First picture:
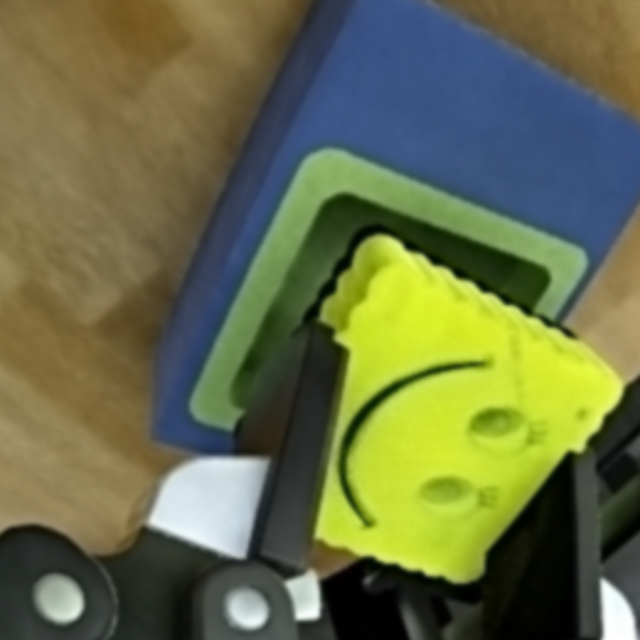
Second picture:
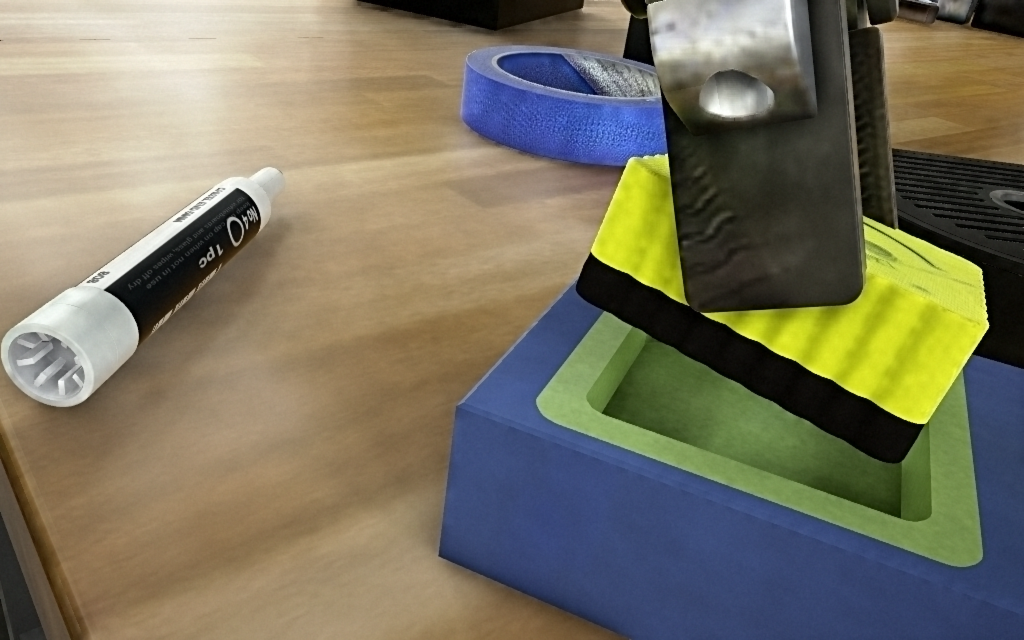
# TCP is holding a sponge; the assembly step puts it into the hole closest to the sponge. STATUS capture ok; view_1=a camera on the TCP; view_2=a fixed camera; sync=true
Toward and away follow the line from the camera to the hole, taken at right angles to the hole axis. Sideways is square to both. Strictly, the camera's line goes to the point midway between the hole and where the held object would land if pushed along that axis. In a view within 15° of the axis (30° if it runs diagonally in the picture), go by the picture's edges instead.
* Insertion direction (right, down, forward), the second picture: [-0.13, 0.87, 0.48]
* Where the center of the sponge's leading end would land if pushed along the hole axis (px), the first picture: (395, 359)
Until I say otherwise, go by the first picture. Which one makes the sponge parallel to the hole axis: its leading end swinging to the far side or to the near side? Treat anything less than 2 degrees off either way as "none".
Near side
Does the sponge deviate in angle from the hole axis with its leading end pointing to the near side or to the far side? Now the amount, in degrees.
13.0 degrees to the far side
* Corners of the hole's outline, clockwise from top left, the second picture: (661, 284), (926, 362), (932, 530), (578, 405)
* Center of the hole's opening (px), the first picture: (391, 341)
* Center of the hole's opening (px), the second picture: (769, 382)
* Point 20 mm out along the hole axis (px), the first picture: (421, 410)
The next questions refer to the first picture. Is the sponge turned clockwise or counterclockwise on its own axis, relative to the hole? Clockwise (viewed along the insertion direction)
Clockwise
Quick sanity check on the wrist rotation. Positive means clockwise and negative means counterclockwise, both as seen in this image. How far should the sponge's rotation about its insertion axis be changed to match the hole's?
-7.2°
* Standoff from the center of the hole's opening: 9 mm
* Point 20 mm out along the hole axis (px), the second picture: (804, 277)
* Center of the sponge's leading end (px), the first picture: (408, 390)
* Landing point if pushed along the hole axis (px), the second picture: (743, 382)
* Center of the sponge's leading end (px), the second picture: (758, 335)
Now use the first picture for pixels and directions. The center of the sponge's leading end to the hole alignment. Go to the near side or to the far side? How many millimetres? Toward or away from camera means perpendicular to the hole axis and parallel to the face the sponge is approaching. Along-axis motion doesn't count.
5 mm to the near side
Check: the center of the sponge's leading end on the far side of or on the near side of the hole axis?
Far side
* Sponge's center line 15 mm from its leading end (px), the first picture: (427, 432)
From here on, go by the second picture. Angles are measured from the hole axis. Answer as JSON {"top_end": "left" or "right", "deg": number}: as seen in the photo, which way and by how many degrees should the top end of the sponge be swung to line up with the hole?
{"top_end": "left", "deg": 9.4}
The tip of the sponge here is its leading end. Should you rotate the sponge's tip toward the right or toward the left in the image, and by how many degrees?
Toward the right, 9.4°
